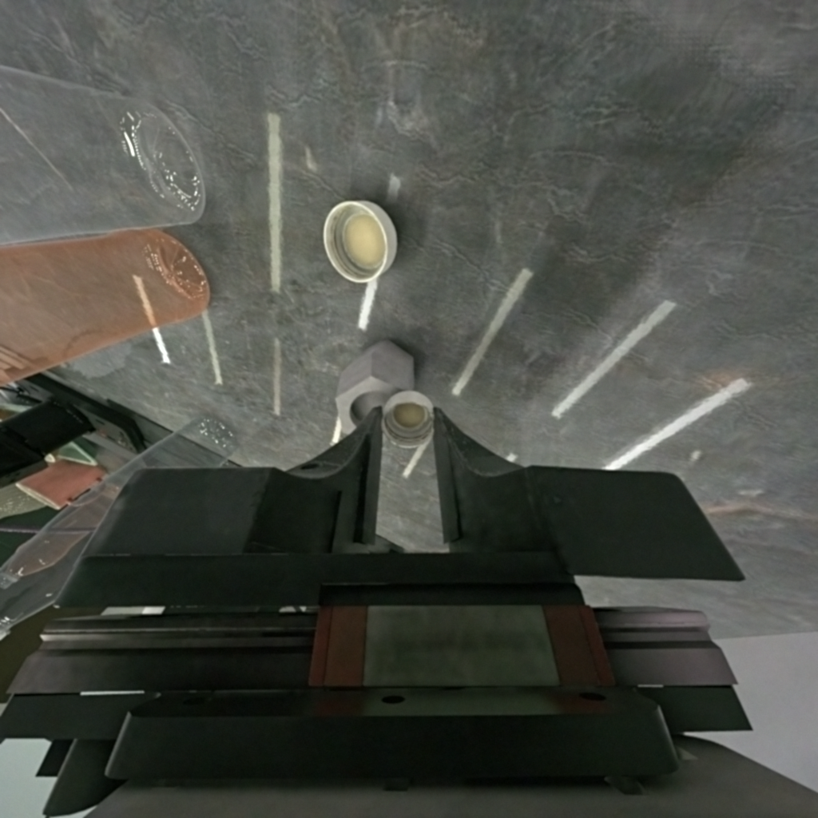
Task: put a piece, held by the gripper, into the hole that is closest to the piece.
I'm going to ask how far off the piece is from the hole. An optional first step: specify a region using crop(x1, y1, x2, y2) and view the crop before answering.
crop(290, 300, 480, 490)
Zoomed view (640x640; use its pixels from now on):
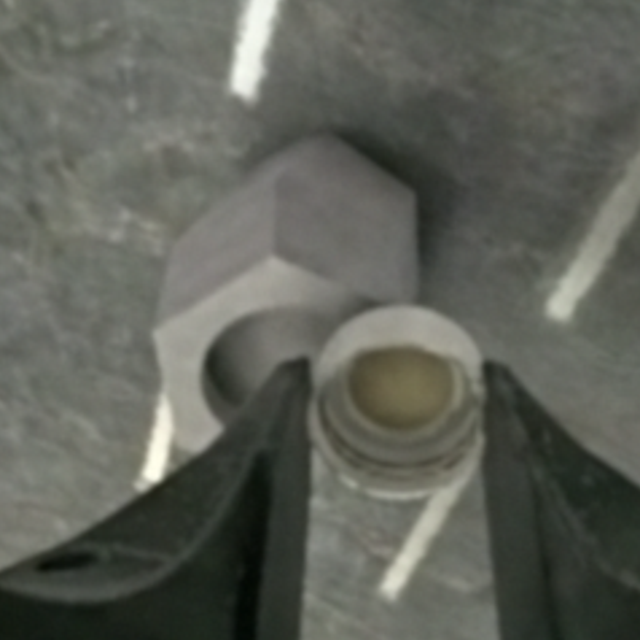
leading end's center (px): (401, 380)
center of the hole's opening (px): (288, 381)
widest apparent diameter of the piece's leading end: 167 px
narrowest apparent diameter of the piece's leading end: 146 px
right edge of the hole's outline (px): (374, 373)
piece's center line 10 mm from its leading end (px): (400, 410)
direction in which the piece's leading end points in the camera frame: [0.01, -0.48, 0.88]
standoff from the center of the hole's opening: 3 mm
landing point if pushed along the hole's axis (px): (399, 369)
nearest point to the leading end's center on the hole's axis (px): (288, 392)
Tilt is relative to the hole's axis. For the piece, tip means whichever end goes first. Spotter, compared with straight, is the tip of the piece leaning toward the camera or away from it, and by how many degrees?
Away from the camera, 5.0°
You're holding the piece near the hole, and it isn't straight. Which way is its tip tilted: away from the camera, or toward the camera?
away
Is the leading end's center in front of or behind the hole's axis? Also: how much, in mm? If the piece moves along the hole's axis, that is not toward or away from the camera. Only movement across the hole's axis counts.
0 mm
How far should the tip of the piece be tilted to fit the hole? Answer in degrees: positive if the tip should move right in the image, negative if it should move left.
-6.4°
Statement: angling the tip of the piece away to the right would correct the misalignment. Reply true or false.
false
